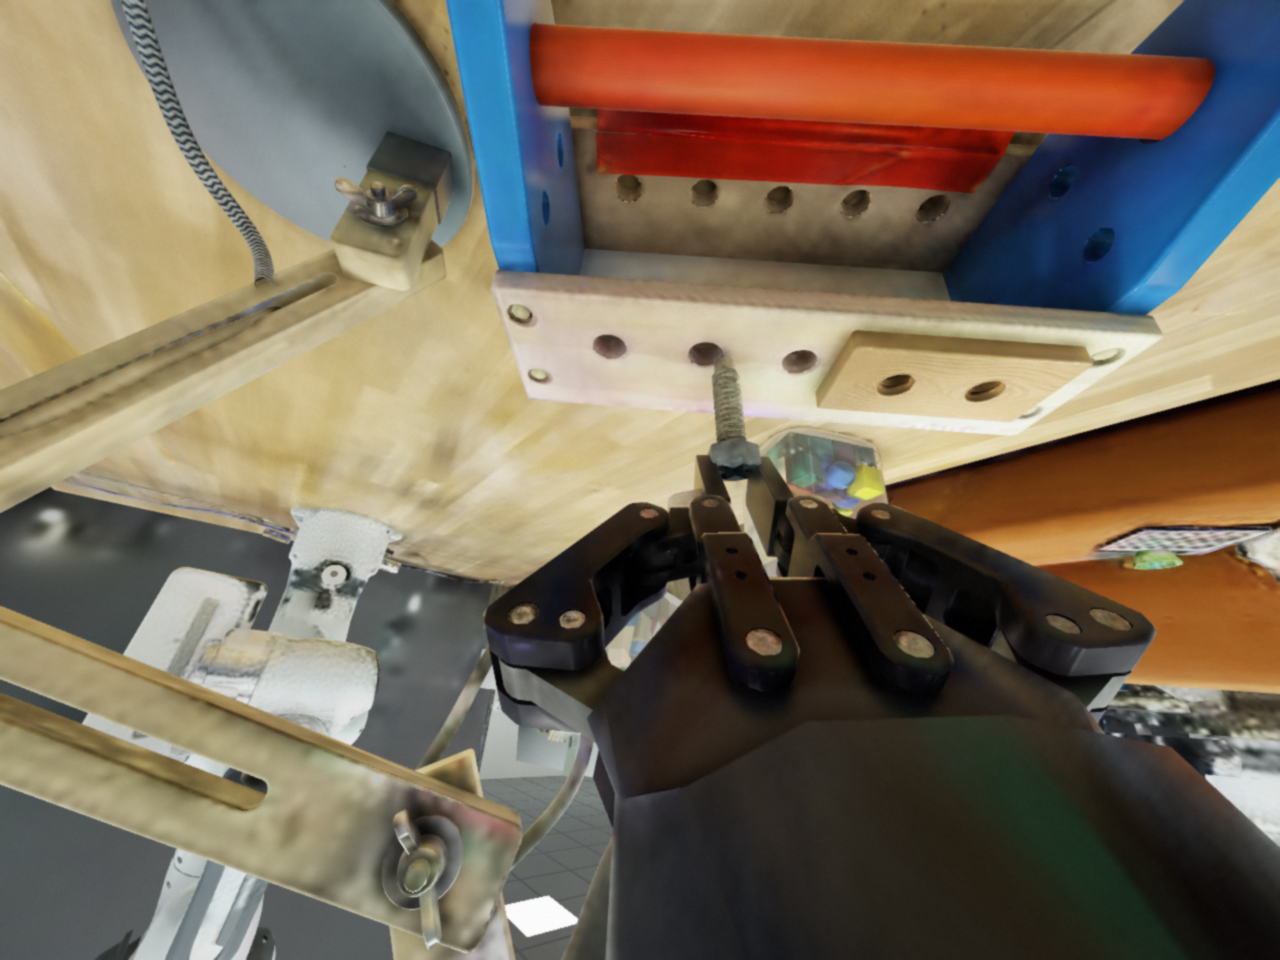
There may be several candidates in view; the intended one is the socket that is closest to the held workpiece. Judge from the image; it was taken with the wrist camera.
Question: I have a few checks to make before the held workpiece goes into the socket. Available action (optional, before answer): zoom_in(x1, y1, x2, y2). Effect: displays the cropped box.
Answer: zoom_in(630, 320, 780, 470)
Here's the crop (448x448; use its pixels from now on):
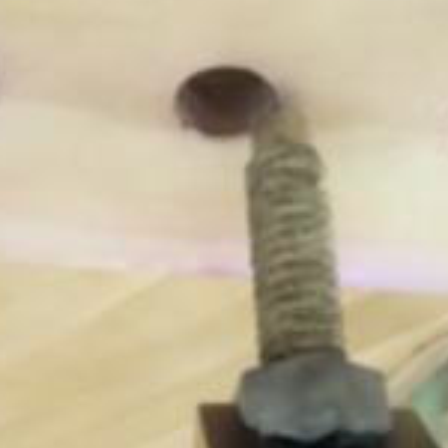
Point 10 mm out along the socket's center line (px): [223, 159]
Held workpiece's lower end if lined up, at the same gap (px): [223, 119]
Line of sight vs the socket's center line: 48 degrees
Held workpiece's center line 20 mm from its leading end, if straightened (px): [282, 242]
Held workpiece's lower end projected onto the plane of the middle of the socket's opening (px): [280, 111]
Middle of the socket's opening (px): [224, 103]

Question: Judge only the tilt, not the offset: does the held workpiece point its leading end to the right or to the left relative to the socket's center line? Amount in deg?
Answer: 4 degrees left

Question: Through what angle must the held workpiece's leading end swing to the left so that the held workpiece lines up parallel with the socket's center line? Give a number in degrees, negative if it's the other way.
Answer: -4

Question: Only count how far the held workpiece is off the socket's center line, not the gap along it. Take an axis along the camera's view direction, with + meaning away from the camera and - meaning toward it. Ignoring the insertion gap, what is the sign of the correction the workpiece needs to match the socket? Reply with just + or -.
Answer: -

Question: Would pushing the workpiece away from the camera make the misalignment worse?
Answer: Yes
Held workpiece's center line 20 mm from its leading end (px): [291, 246]
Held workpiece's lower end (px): [281, 126]
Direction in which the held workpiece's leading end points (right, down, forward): [0.00, -0.92, 0.40]
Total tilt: 5 degrees
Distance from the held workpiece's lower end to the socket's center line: 8.2 mm
